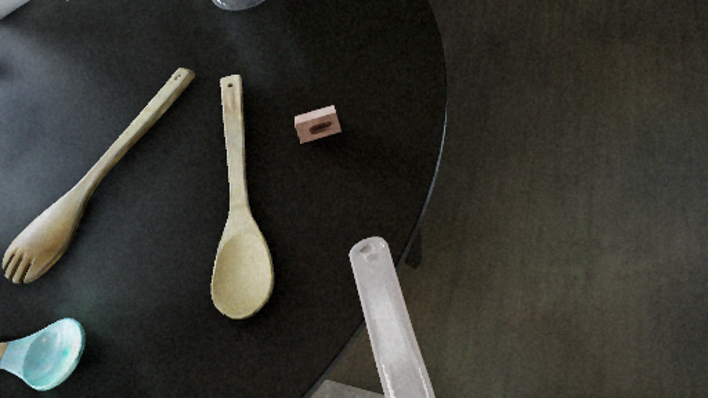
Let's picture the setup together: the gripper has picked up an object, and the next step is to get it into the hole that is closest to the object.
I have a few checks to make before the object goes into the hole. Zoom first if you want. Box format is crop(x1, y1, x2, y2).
crop(210, 70, 500, 360)
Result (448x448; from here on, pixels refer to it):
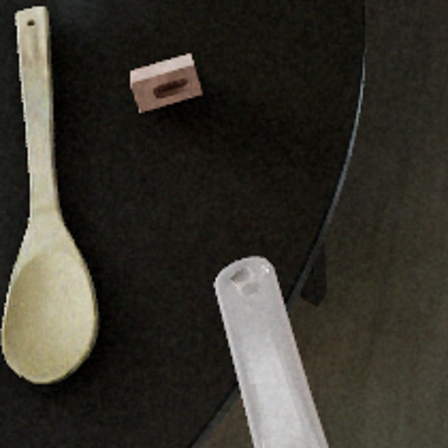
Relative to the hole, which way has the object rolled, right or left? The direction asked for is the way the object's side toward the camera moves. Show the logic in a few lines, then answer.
Across its leading end, its midline runs from (226, 271) to (254, 259)
Matched to the hole, that would run from (225, 269) to (255, 260)
So it's rolled about 8° left
So: Left
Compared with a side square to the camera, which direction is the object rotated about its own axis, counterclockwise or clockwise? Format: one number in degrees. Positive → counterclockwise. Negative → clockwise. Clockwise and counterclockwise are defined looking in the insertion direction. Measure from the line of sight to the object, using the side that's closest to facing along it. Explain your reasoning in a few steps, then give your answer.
Across its leading end, its midline runs from (226, 271) to (254, 259)
Square to the camera, that would run from (225, 269) to (255, 260)
So it's rolled about 8° counterclockwise
So: 8
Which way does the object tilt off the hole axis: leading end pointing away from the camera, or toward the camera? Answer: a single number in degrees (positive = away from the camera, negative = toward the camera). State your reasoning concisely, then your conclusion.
Leading end at (240, 265)
50 mm back along its center line: (265, 349)
If it were straight, that would be at (262, 347)
The difference has a component of 2.8 px away from the camera
At about 2.72 px/mm, that's 2.8 / 2.72 = 1.0 mm
Its tail end leans asin(1.0 / 50) = 1° that way, so its leading end points toward the camera
So: -1
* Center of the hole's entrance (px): (171, 88)
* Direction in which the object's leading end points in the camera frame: [-0.12, -0.43, 0.90]
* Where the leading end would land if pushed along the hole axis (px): (191, 83)
